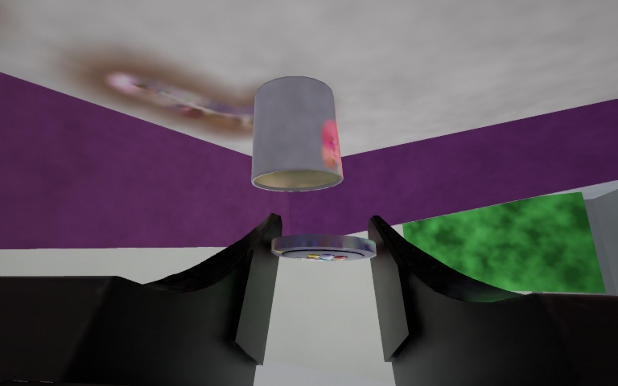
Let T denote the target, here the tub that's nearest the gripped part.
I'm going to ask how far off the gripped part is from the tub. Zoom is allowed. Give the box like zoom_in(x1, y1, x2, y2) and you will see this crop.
zoom_in(250, 130, 410, 290)
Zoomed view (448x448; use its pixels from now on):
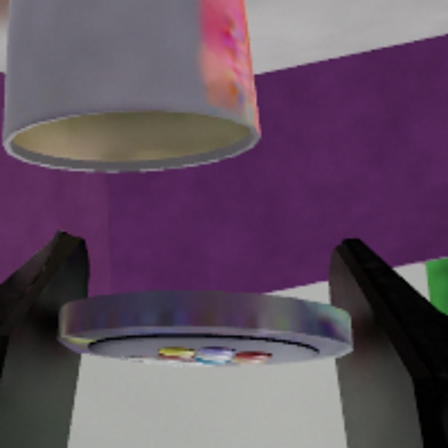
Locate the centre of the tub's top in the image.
(132, 145)
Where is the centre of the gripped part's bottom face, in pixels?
(203, 318)
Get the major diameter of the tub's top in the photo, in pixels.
162 px
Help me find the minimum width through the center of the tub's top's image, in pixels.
39 px
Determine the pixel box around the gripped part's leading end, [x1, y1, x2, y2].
[59, 290, 350, 338]
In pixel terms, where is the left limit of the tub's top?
(50, 149)
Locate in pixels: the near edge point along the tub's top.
(128, 124)
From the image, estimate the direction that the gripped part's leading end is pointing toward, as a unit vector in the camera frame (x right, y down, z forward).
[0.03, -0.94, 0.33]
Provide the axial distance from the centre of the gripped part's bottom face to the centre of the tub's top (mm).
29.9 mm
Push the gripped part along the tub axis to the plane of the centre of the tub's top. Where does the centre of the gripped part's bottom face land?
(193, 143)
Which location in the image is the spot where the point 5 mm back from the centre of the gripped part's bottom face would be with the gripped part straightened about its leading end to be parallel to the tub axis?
(204, 349)
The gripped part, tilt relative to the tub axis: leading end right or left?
Right
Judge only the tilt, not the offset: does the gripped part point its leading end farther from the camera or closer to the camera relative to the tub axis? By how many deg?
Farther, 8°
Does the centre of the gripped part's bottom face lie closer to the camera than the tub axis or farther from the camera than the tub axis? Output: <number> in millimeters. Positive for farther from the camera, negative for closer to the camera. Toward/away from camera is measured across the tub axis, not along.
0.1
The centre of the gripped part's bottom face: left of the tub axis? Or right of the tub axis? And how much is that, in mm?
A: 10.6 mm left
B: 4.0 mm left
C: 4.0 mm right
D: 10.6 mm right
D
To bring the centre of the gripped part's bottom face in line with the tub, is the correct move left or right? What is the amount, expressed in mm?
Left, 10.6 mm
